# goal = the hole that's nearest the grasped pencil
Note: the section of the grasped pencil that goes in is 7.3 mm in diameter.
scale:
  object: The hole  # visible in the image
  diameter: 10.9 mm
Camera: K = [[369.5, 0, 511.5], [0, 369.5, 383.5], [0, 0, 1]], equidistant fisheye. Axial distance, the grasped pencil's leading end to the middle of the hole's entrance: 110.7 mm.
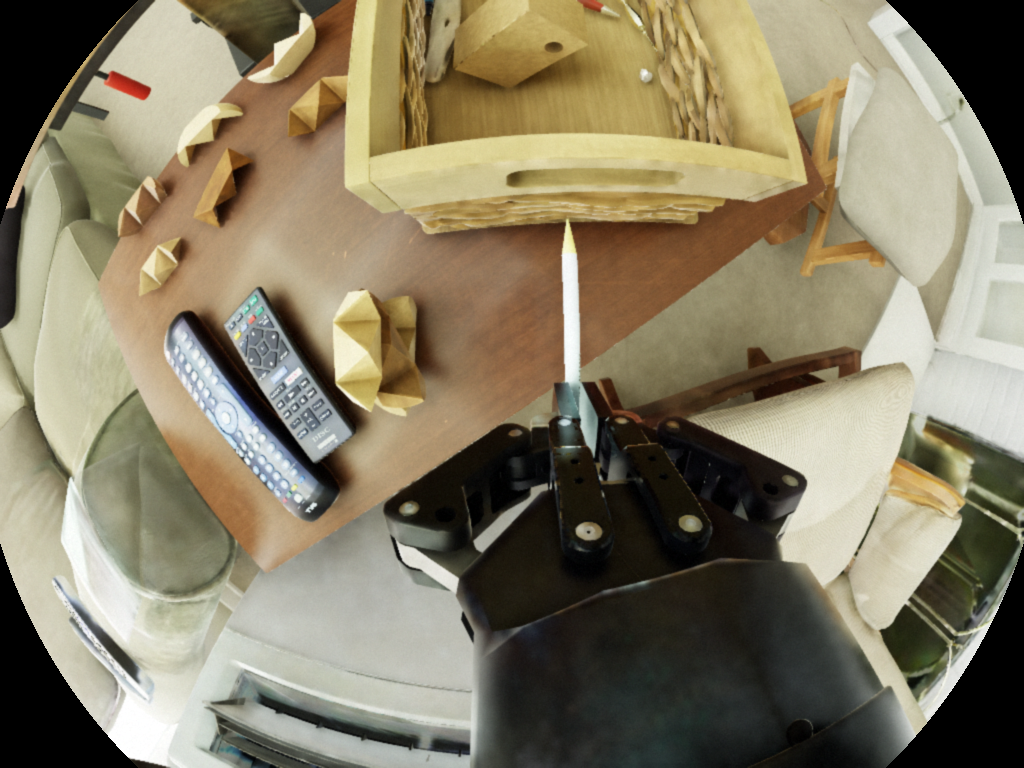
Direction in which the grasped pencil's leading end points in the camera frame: [-0.02, -1.00, -0.09]
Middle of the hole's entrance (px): (553, 47)
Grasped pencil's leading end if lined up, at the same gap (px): (563, 219)
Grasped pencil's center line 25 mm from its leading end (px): (569, 266)

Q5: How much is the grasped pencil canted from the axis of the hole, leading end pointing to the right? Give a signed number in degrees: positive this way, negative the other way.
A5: -1
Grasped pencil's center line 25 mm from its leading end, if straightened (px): (568, 267)

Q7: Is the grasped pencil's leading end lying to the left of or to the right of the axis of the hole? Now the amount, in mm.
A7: 2 mm right

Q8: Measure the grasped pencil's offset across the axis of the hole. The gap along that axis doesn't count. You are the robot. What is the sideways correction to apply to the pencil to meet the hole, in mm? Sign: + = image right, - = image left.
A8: -2 mm
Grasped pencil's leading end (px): (567, 219)
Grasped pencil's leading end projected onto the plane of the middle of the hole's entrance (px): (557, 47)
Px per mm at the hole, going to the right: 1.8

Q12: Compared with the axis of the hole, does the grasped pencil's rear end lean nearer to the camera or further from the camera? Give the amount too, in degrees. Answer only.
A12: 7° nearer
